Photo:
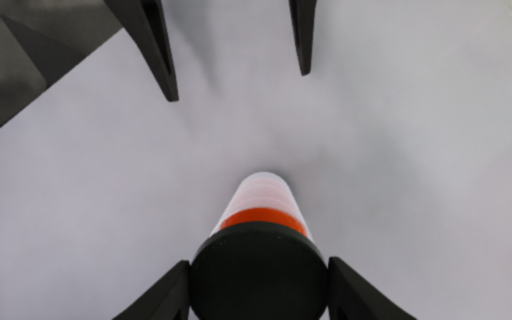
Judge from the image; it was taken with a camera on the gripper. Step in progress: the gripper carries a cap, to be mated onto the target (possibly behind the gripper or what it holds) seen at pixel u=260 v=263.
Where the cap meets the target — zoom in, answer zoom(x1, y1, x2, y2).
zoom(120, 110, 330, 320)
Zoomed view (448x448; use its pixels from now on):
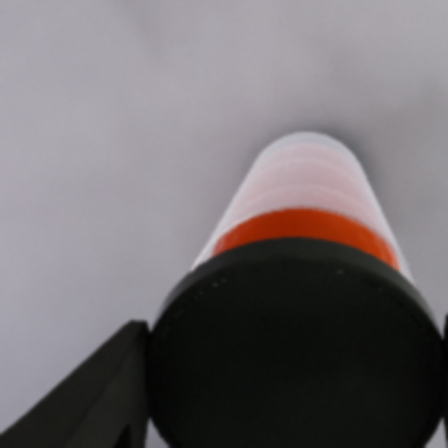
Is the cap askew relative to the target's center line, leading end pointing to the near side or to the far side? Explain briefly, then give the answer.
If it were straight, the cap would be seen about 24° from end-on
It's seen about 41° from end-on
Its rear end leans 41 - 24 = 17° to the far side, so its leading end points to the near side
Answer: near side
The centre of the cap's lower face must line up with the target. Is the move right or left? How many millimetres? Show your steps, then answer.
Leading end at (295, 366), target at (300, 328)
Gap along the axis ≈ 16.7 mm
Pushed straight on, it lands at (297, 326)
Its miss has a component of 2.6 px left
Scale that way ≈ 5.45 px/mm
Offset = 2.6 / 5.45 = 0.5 mm
Answer: right, 0.5 mm
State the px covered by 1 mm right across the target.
5.4
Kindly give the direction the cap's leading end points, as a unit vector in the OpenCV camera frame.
[0.02, -0.34, 0.94]
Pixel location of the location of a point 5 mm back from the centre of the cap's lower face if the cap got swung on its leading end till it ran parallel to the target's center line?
(294, 380)
